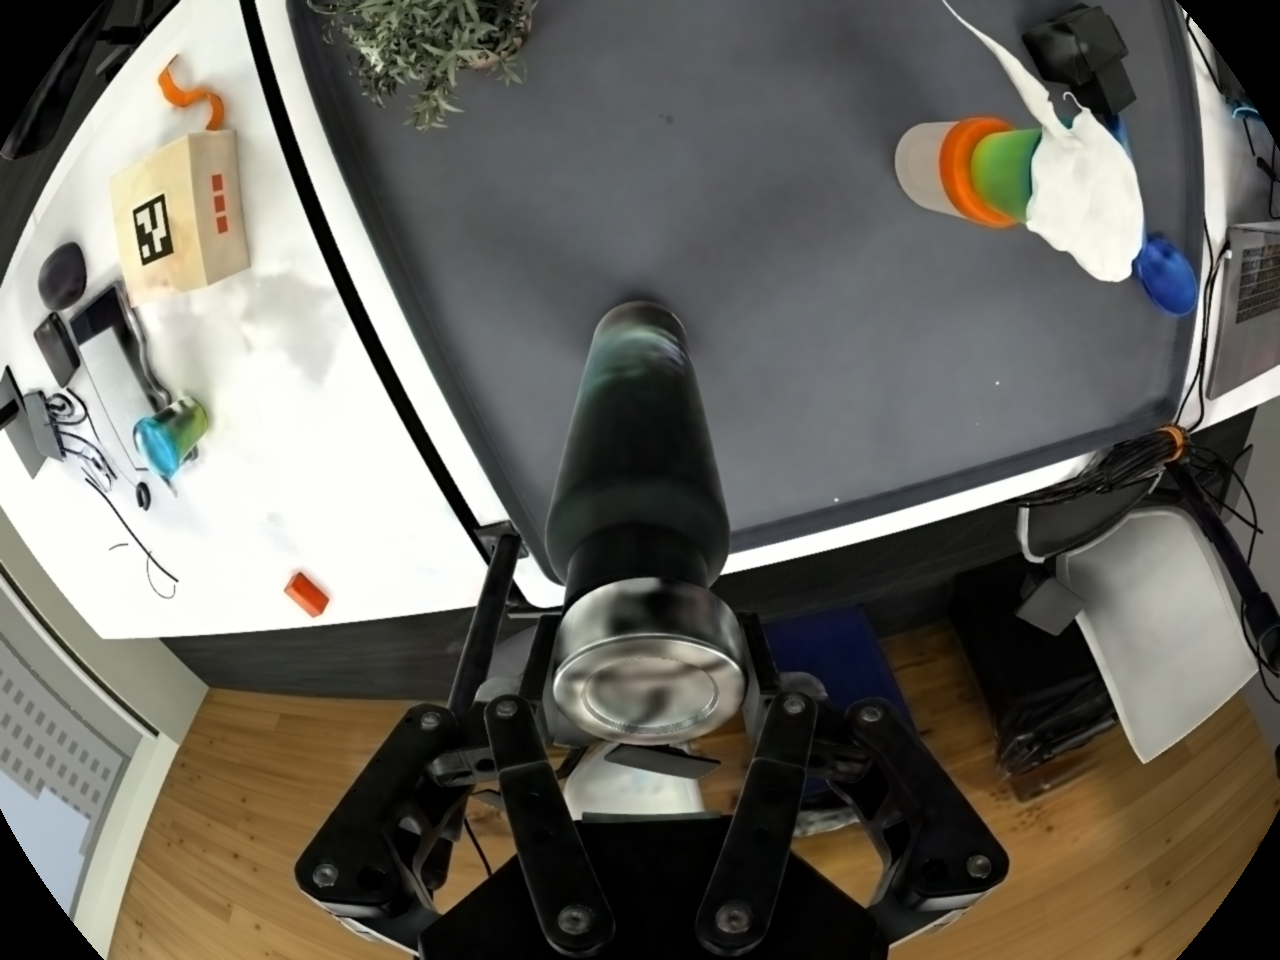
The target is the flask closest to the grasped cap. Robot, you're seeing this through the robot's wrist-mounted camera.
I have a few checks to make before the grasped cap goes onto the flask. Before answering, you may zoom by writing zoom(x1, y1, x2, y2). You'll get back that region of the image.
zoom(500, 510, 790, 800)
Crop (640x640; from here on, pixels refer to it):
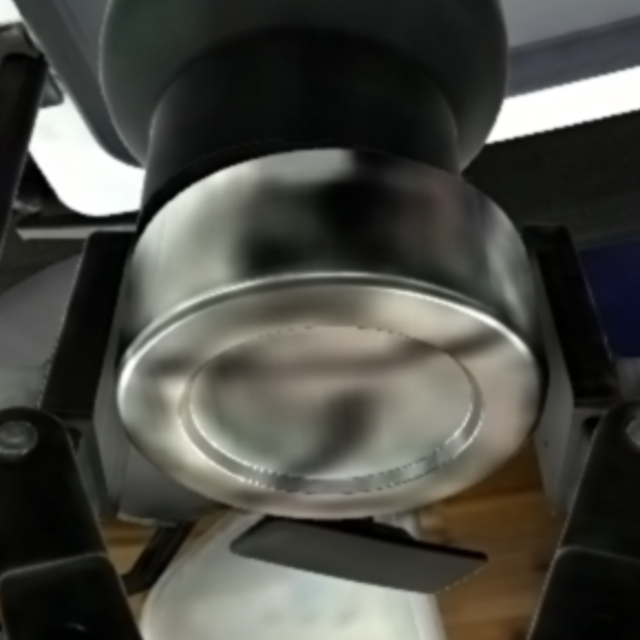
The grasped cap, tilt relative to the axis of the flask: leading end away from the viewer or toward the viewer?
away
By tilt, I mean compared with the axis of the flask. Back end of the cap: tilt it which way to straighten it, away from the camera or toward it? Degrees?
Away from the camera, 5°
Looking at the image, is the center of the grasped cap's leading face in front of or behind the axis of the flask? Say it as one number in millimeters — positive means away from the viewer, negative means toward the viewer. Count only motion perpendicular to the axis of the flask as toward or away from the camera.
0
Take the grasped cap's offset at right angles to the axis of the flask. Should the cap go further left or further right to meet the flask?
left
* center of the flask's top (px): (302, 254)
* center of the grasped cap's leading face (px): (329, 293)
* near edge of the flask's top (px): (300, 138)
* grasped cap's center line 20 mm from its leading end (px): (331, 407)
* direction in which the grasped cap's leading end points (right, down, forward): [0.00, -0.50, 0.86]
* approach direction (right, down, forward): [0.00, -0.58, 0.82]
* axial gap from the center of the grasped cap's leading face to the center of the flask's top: 7 mm
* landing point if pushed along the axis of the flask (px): (329, 255)
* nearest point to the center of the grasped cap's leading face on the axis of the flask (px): (301, 292)
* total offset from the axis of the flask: 4 mm
